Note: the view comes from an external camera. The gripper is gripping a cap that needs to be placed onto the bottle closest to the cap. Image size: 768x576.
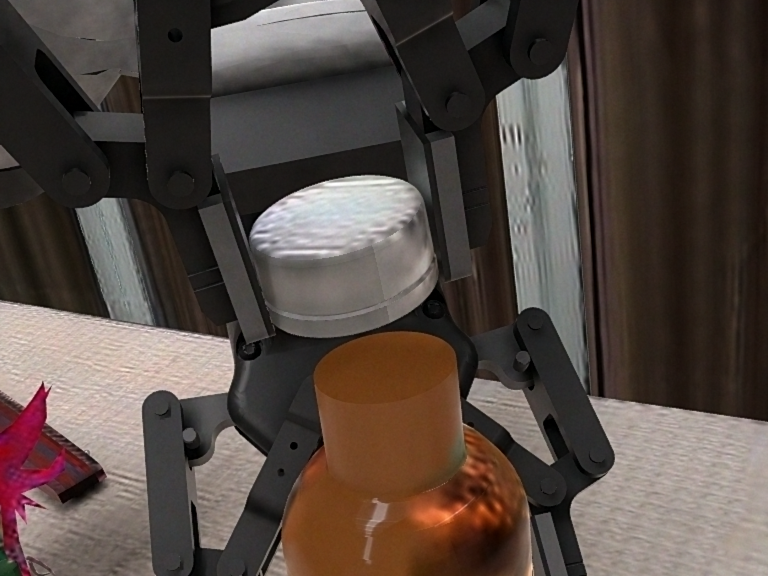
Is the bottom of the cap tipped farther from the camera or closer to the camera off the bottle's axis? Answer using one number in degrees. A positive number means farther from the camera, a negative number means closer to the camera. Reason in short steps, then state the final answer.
Bottom at (351, 287)
10 mm back along its center line: (341, 249)
If it were straight, that would be at (344, 247)
The difference has a component of 1.6 px closer to the camera
At about 1.62 px/mm, that's 1.6 / 1.62 = 1.0 mm
Its tail end leans asin(1.0 / 10) = 6° that way, so its bottom points farther from the camera
Answer: 6

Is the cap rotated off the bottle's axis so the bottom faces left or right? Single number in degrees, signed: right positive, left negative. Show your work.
Bottom at (351, 287)
10 mm back along its center line: (341, 249)
If it were straight, that would be at (344, 247)
The difference has a component of 3.3 px left
At about 4.44 px/mm, that's 3.3 / 4.44 = 0.7 mm
Its tail end leans asin(0.7 / 10) = 4° that way, so its bottom points right
Answer: 4

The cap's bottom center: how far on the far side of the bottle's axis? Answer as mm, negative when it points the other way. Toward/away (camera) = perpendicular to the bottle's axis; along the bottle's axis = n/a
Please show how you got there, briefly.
Bottom at (351, 287), bottle at (384, 365)
Gap along the axis ≈ 20.0 mm
Pushed straight on, it lands at (364, 362)
Its miss has a component of 6.2 px farther from the camera
Scale that way ≈ 2.03 px/mm
Offset = 6.2 / 2.03 = 3.1 mm
Answer: 3.1

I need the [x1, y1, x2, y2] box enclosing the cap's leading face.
[265, 242, 438, 338]

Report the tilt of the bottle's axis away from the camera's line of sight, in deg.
61°

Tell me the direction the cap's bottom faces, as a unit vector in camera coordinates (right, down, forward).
[0.20, 0.84, 0.50]

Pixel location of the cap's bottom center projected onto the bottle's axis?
(372, 289)

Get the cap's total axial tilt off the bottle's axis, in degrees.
7°
